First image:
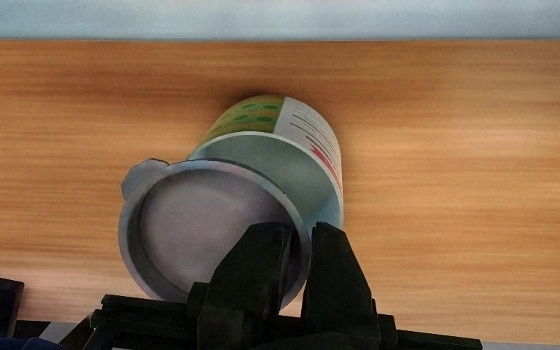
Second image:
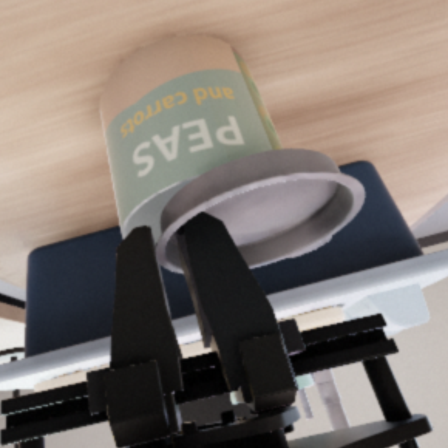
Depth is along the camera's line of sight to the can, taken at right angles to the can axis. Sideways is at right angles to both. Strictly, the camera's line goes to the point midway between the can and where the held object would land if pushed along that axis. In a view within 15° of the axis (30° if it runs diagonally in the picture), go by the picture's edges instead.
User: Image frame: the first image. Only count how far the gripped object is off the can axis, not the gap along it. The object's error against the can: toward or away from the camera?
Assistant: Away

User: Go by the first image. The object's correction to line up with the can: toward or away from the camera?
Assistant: Toward

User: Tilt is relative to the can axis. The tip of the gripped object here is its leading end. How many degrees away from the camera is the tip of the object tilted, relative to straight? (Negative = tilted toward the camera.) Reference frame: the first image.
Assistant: -2°

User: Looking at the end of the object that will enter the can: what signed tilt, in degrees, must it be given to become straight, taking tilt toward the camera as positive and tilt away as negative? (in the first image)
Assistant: -2°

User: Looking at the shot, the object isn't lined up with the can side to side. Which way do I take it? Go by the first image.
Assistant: Right

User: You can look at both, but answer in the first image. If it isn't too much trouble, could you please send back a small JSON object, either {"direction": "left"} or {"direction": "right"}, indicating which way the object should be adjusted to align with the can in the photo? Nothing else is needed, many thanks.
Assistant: {"direction": "right"}

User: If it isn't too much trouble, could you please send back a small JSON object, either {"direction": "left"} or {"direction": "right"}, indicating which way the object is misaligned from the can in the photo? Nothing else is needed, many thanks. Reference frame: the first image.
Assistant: {"direction": "left"}
